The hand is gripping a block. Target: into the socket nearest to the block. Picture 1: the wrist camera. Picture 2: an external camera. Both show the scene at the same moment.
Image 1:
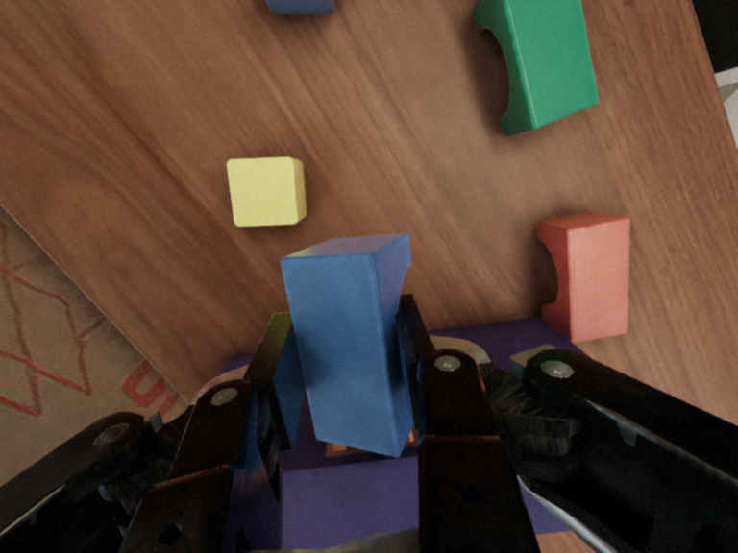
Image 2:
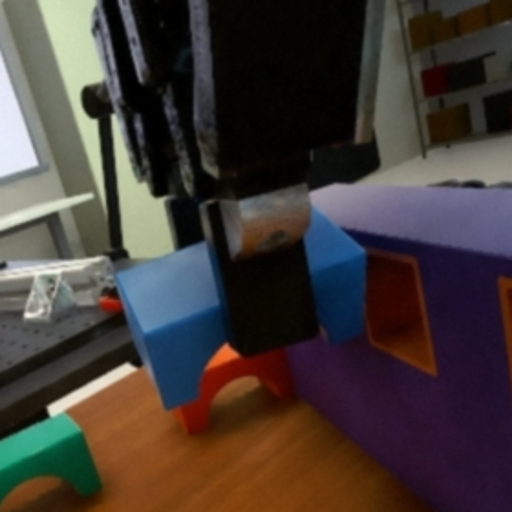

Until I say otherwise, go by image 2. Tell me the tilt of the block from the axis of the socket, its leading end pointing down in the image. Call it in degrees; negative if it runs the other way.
-1.5
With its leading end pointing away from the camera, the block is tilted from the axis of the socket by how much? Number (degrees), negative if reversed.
-0.3
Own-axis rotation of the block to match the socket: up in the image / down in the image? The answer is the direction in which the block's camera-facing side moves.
Up
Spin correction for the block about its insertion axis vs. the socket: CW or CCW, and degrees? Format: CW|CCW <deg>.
CCW 24.9
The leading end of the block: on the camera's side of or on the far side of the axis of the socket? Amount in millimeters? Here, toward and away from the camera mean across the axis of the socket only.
Camera's side, 3.6 mm
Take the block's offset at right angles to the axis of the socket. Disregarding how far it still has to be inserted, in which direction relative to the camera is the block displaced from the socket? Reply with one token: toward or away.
toward
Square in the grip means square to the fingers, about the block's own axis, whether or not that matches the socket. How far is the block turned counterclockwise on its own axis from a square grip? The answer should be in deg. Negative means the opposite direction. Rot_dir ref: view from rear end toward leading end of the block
-26.5
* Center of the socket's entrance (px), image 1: (371, 417)
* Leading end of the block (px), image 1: (374, 418)
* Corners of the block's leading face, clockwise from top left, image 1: (355, 388), (426, 397), (399, 459), (315, 440)
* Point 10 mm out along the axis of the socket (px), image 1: (368, 396)
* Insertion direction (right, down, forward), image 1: [0.13, 0.95, 0.28]
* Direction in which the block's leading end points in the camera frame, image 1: [0.13, 0.96, 0.25]
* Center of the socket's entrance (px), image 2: (390, 306)
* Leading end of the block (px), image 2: (336, 267)
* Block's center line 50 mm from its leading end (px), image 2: (173, 329)
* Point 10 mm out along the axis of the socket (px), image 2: (359, 317)
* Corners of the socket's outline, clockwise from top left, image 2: (354, 250), (412, 264), (431, 368), (372, 339)
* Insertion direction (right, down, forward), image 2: [0.94, -0.33, 0.10]
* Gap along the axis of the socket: 12.5 mm
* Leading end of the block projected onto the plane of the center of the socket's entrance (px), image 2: (376, 253)
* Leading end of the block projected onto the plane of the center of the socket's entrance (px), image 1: (378, 447)
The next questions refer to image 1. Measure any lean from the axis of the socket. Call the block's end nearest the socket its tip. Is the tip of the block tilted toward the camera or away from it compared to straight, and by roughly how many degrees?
Toward the camera, 1.5°
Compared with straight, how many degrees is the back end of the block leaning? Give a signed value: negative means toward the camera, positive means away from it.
+1.5°
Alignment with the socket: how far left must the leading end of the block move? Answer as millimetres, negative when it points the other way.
0.9
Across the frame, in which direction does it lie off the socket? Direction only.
right
